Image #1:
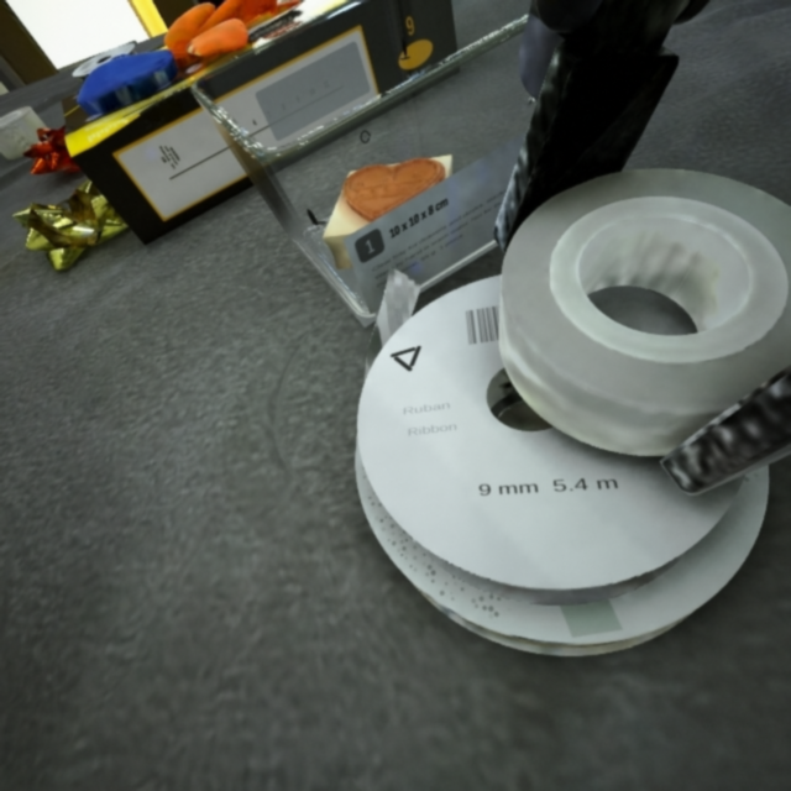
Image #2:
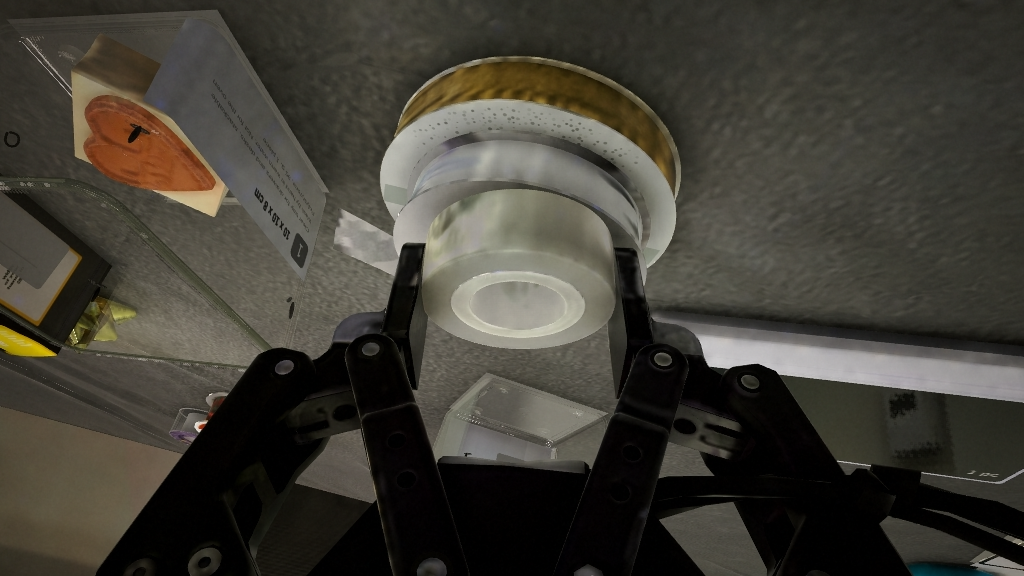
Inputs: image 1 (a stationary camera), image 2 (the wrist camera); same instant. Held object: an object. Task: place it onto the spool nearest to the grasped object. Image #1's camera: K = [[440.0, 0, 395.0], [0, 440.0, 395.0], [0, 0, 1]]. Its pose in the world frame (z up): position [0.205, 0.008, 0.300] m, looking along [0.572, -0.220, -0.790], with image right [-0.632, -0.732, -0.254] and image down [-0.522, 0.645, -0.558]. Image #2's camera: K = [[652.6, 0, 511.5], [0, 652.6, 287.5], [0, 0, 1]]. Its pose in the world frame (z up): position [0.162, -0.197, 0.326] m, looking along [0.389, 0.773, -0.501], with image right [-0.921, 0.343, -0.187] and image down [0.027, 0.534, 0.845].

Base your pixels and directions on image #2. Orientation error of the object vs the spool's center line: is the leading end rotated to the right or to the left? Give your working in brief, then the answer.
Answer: Leading end at [515, 248]
10 mm back along its center line: [514, 277]
If it were straight, that would be at [509, 277]
The difference has a component of 5.4 px to the right
At about 3.55 px/mm, that's 5.4 / 3.55 = 1.5 mm
Its rear end leans asin(1.5 / 10) = 9° that way, so its leading end points to the left
Answer: left
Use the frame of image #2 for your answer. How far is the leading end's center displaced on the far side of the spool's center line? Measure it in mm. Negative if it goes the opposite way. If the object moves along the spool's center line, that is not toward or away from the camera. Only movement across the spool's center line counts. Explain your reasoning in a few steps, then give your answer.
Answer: Image #2: leading end at [515, 248], spool at [517, 265]
Image #1: leading end at [625, 332], spool at [529, 393]
Let g be the gap along the axis, d the offset away from image #2's camera, and s the offset to the right in image #2
s ≈ -1.6 mm
In image #2 it looks -4.9 mm out along the axis: 0.85 g + 0.53 d = -4.9
In image #1 it looks 19.5 mm across the axis (right is positive): -0.92 d + 0.38 s = 19.5
Solving: g = 7.9 mm, d = -21.9 mm
Answer: -21.9
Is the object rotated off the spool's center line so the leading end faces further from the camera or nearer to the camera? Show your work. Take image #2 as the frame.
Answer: If it were straight, the object would be seen about 56° from end-on
It's seen about 55° from end-on
Its rear end leans 56 - 55 = 1° nearer to the camera, so its leading end points further from the camera
Answer: further
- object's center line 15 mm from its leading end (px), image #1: [647, 284]
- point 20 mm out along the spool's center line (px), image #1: [528, 334]
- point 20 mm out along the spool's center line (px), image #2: [505, 319]
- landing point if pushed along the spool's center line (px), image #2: [520, 226]
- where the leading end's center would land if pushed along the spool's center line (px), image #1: [619, 355]
